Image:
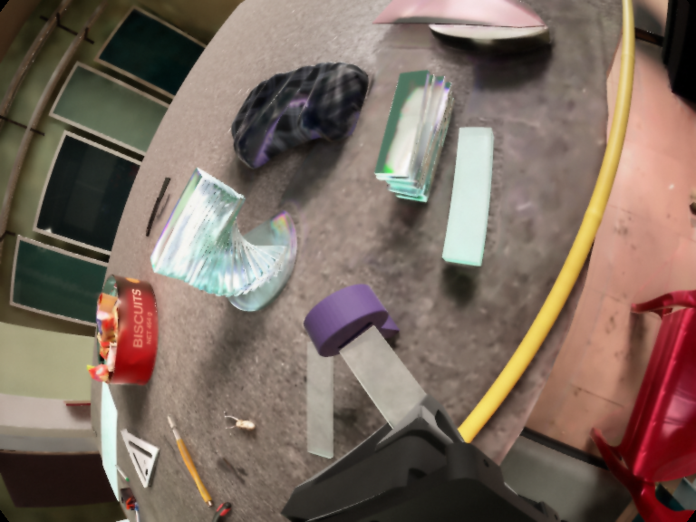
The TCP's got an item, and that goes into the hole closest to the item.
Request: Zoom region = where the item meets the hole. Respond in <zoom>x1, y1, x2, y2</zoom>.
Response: <zoom>280, 300, 430, 450</zoom>
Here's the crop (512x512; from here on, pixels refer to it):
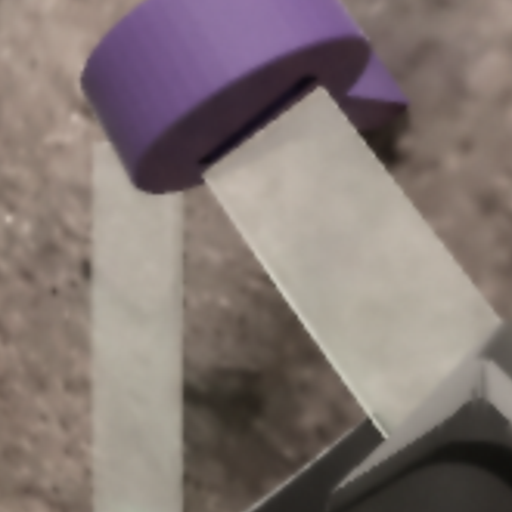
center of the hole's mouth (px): [255, 121]
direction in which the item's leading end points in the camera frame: [-0.53, -0.68, 0.50]
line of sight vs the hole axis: 73.5 deg
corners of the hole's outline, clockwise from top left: [193, 165], [304, 75], [320, 76], [211, 163]
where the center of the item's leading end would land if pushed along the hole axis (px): [256, 121]
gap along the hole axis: 2.5 mm
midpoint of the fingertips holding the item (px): [461, 392]
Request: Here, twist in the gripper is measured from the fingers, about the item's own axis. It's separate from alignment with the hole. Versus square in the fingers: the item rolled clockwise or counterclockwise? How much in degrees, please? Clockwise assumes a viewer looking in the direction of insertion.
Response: clockwise, 18.0 deg
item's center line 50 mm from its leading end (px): [420, 349]
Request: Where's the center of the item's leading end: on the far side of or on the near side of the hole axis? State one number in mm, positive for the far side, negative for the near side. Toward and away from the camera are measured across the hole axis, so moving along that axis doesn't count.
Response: 0.2
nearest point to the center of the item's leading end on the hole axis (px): [262, 132]
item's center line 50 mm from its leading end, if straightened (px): [407, 358]
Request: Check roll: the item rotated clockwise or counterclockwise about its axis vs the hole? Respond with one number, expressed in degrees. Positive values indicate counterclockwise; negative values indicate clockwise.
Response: -17.2
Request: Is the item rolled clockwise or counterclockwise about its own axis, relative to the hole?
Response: clockwise
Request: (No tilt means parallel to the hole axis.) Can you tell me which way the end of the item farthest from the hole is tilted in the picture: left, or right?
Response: Right
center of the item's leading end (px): [263, 132]
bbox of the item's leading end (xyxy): [200, 85, 326, 177]
